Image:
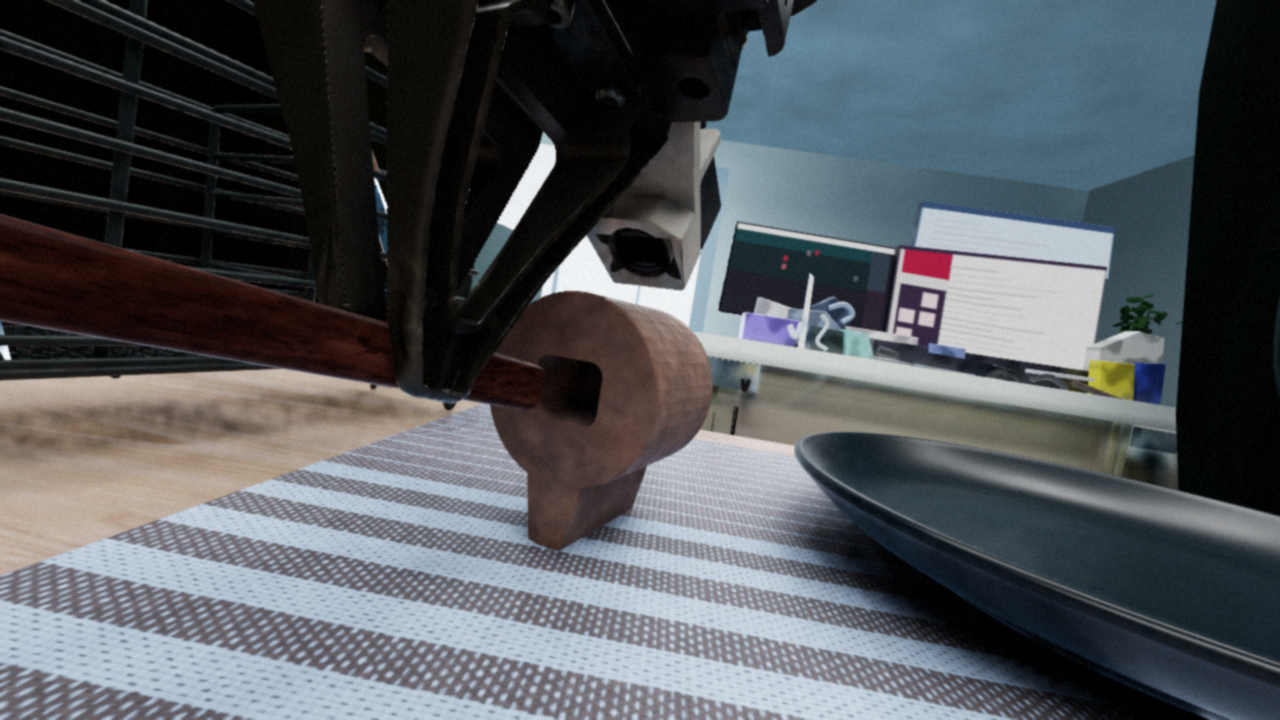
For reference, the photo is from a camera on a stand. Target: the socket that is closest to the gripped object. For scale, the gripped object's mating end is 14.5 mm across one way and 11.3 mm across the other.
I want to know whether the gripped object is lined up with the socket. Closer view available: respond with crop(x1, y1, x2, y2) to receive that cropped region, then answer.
crop(300, 240, 650, 590)
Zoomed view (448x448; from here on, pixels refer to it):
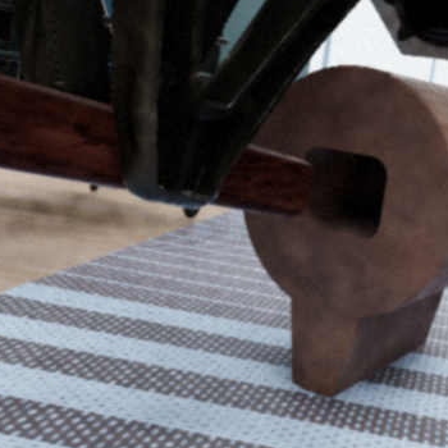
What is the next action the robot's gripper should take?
Swing the gripped object's tail end 9° toward the bottom of the picture and 3° to the far side, pivoting on its leading end. Move the gripped object 2.0 mm toward the bottom of the picture and 5.8 mm to the near side. Then slide it straight in.
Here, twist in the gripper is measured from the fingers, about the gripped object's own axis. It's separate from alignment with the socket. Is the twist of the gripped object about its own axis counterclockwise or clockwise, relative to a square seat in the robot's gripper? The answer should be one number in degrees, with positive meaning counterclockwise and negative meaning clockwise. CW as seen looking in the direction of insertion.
0
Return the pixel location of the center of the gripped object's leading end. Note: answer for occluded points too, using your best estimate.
(284, 186)
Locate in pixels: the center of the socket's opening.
(340, 192)
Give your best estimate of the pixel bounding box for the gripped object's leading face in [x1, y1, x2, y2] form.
[252, 156, 318, 216]
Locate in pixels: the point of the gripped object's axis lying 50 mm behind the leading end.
(51, 135)
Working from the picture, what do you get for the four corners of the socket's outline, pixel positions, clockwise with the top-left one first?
(306, 143), (389, 160), (376, 243), (294, 222)
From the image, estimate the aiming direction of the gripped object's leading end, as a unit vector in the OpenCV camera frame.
[0.38, 0.17, 0.91]
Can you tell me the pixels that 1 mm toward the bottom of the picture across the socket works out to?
4.9
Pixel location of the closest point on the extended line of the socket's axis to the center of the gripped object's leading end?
(310, 194)
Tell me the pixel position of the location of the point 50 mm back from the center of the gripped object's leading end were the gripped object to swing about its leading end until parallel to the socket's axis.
(36, 200)
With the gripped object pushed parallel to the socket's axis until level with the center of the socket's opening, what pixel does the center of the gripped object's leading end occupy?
(316, 184)
